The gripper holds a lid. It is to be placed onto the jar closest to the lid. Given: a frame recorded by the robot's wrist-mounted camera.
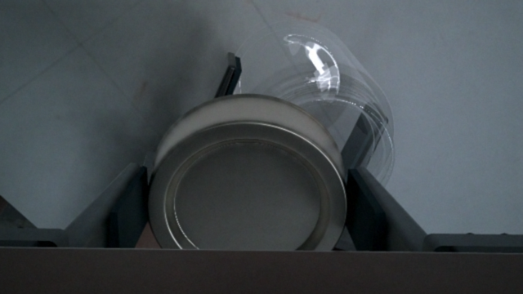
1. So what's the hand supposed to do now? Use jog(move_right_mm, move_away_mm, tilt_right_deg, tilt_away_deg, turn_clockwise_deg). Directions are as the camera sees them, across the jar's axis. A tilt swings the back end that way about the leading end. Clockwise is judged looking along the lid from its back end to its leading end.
jog(30.7, 8.5, 4, 1, 0)
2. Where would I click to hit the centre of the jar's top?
(323, 165)
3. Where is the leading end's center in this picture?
(248, 182)
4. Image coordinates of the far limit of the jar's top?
(336, 223)
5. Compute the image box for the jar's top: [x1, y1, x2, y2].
[250, 97, 396, 225]
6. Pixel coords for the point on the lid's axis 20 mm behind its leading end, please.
(247, 212)
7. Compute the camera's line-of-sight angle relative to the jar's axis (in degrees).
31 degrees
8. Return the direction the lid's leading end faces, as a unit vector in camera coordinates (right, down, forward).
[-0.01, -0.45, 0.89]
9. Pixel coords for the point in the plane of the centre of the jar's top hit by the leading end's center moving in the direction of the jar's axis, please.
(246, 166)
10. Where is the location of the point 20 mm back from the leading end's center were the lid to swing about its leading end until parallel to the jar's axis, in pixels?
(251, 212)
